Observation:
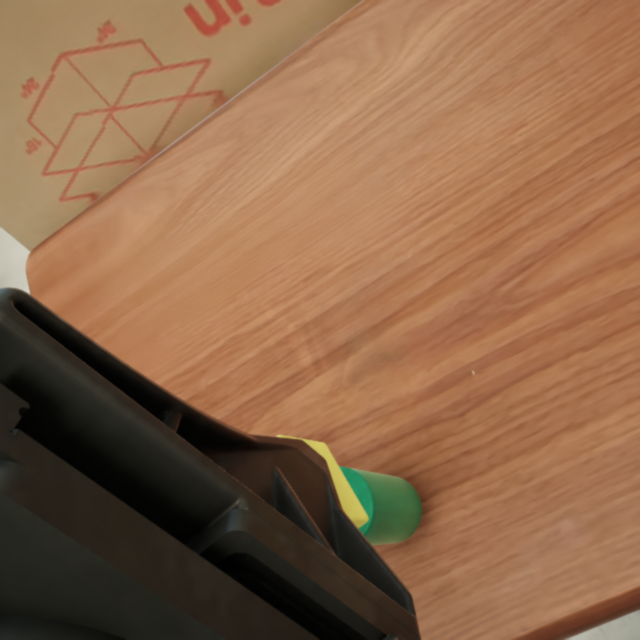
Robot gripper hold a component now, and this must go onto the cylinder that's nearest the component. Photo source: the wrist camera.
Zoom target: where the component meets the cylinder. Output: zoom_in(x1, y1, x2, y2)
zoom_in(180, 360, 400, 580)
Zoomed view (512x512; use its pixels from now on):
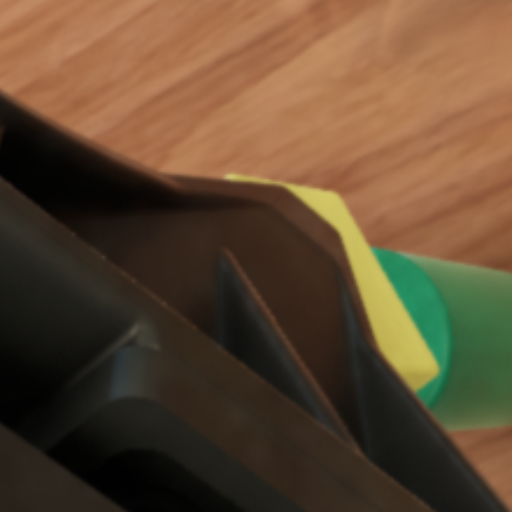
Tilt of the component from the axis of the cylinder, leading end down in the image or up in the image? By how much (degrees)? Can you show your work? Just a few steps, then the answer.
Leading end at [317, 335]
10 mm back along its center line: [280, 336]
If it were straight, that would be at [286, 334]
The difference has a component of 1.9 px down in the image
At about 7.56 px/mm, that's 1.9 / 7.56 = 0.3 mm
Its tail end leans asin(0.3 / 10) = 2° that way, so its leading end points up in the image
Answer: up, 2°
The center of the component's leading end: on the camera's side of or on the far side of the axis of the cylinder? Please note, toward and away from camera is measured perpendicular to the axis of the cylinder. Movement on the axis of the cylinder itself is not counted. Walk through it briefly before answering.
Leading end at [317, 335], cylinder at [363, 341]
Gap along the axis ≈ 22.7 mm
Pushed straight on, it lands at [380, 337]
Its miss has a component of 17.1 px towards the camera
Scale that way ≈ 5.81 px/mm
Offset = 17.1 / 5.81 = 2.9 mm
Answer: camera's side
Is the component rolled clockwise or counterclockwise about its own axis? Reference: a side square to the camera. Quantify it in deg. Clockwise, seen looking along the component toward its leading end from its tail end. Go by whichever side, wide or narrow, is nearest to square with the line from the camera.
counterclockwise, 32°
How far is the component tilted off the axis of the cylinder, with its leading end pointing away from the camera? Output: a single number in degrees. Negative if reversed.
-5
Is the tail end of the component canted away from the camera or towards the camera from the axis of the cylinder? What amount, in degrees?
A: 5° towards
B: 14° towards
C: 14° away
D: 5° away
D
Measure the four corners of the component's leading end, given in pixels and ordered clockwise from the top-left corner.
[203, 303], [338, 189], [446, 371], [296, 487]
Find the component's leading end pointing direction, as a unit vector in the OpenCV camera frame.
[0.51, 0.24, 0.83]
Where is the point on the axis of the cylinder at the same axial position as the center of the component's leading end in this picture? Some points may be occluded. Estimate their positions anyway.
[299, 339]
